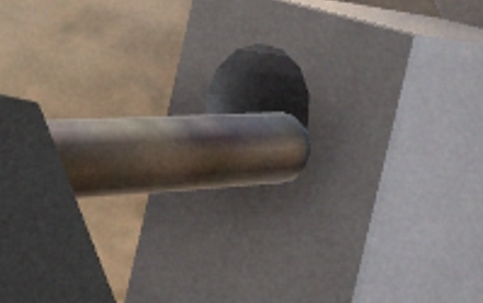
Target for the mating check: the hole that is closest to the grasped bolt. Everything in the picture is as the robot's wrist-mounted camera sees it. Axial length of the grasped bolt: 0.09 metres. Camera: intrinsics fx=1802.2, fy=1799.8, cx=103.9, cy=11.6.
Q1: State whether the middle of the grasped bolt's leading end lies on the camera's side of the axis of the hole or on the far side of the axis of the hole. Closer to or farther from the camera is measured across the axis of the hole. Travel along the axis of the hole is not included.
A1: Camera's side
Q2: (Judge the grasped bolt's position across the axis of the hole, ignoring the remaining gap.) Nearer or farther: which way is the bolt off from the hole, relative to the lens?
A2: Nearer
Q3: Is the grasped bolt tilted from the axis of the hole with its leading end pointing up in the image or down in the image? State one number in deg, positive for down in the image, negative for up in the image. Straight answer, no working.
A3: -4
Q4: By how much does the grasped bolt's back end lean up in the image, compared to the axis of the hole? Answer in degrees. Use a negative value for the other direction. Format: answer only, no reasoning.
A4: -4
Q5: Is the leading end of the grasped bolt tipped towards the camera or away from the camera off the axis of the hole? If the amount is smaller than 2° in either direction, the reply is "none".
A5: Towards
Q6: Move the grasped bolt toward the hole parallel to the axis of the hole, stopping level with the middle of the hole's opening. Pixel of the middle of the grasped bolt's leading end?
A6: (299, 147)
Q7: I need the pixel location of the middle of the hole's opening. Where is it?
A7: (255, 108)
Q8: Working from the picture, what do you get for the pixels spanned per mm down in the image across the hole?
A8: 12.1
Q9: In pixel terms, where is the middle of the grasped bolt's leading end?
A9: (290, 147)
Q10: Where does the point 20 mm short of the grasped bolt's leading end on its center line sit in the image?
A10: (118, 156)
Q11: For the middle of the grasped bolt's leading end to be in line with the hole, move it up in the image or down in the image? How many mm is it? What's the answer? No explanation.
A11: Up, 2.9 mm
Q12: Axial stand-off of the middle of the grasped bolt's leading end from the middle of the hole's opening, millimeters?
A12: 1.3 mm
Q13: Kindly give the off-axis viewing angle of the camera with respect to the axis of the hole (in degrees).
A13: 36°
